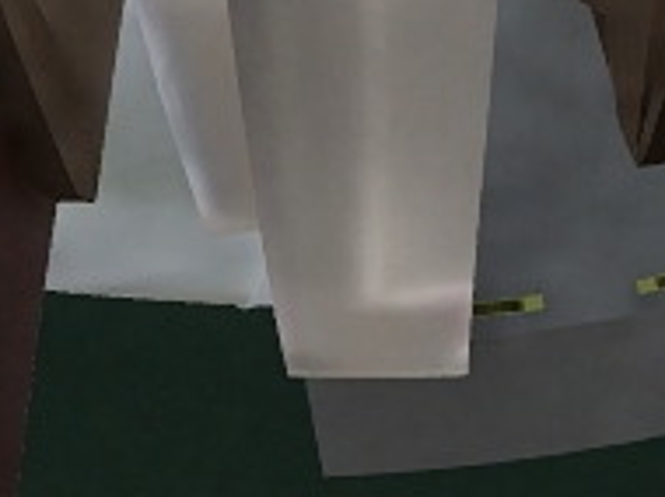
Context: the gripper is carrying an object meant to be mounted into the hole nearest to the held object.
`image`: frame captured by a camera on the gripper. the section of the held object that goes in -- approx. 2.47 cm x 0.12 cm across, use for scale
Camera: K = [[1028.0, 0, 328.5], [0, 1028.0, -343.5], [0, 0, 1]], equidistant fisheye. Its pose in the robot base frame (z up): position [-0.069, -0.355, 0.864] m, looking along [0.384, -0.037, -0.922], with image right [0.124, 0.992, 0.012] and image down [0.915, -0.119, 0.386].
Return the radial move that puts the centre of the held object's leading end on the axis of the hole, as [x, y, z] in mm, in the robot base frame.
[0.6, 9.2, -11.4]

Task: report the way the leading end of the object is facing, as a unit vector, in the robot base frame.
[1.00, -0.06, -0.05]

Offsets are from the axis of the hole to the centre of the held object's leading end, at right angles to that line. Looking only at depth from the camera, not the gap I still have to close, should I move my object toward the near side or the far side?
Toward the far side.

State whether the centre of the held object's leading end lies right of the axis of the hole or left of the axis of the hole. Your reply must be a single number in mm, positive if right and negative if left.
-8.7

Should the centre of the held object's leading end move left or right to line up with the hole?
Right

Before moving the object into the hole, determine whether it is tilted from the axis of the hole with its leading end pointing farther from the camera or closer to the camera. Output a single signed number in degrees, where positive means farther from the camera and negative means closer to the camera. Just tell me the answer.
3

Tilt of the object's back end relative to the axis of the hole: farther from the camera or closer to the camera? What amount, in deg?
Closer, 3 degrees

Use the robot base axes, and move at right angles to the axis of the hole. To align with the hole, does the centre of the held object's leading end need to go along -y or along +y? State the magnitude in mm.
+y, 9.2 mm

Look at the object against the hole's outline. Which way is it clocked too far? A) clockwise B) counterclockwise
A

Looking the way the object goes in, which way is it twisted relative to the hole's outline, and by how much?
Clockwise, 6°

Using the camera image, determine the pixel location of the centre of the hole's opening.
(437, 313)

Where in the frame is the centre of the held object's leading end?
(377, 375)

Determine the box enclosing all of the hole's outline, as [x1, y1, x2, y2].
[349, 298, 524, 326]

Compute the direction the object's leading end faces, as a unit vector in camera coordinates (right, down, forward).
[0.07, 0.90, 0.43]

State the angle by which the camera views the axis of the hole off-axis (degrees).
30 degrees

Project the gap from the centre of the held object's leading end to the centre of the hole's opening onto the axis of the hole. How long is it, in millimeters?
2.5 mm

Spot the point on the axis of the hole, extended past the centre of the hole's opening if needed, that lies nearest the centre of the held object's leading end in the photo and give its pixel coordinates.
(437, 305)

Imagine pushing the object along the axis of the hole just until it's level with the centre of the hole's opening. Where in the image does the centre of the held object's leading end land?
(378, 382)
